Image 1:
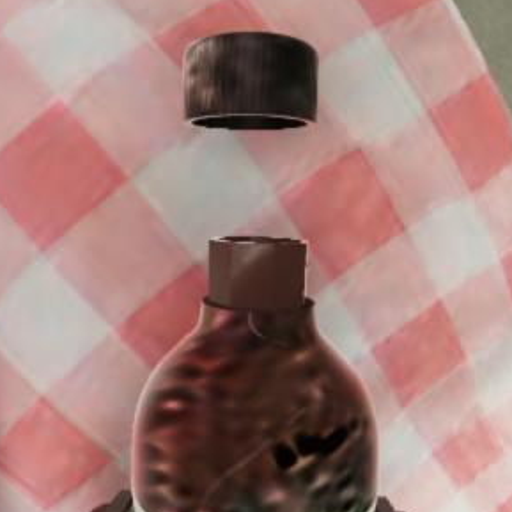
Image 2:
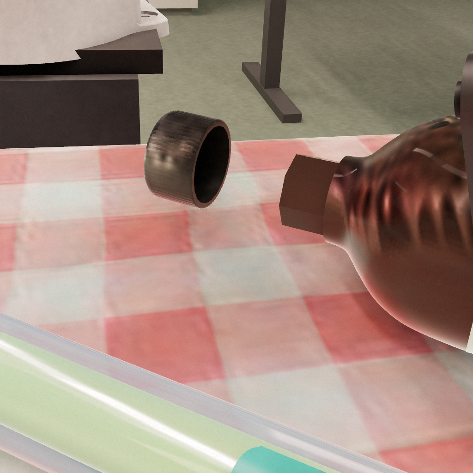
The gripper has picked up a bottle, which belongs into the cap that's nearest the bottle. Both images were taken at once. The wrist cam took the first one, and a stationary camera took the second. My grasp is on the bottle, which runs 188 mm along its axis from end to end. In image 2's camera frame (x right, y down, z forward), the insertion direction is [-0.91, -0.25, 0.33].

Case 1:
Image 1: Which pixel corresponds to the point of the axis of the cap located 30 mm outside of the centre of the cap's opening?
[247, 258]
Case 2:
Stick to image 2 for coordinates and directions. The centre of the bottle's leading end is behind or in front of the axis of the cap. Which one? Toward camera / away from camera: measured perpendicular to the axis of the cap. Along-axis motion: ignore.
Behind
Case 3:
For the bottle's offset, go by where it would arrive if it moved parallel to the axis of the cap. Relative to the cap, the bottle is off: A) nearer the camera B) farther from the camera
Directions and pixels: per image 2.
B
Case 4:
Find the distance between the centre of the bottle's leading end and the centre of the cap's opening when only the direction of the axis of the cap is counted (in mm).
26.1
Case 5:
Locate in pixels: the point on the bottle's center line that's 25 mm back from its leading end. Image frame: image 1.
[257, 344]
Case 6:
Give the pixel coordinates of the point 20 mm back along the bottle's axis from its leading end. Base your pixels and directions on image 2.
[356, 203]
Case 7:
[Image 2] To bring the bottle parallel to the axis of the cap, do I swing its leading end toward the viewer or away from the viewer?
Toward
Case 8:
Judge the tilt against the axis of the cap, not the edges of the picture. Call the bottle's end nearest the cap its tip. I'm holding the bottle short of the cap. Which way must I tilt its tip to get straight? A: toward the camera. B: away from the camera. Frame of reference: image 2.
A
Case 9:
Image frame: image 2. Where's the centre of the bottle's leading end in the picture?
[293, 189]
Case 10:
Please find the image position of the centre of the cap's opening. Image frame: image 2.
[212, 164]
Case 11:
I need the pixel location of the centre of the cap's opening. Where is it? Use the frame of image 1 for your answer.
[249, 123]
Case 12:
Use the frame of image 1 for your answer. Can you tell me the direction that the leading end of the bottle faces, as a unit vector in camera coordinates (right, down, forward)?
[0.03, -0.94, -0.34]
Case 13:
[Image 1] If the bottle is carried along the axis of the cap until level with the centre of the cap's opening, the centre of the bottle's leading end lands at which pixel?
[261, 125]
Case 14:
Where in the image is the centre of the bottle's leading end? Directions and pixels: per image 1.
[259, 239]
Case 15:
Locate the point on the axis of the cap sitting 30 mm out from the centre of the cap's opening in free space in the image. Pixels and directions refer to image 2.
[302, 186]
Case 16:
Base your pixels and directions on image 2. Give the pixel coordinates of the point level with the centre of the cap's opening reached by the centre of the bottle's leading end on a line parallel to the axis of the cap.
[217, 170]
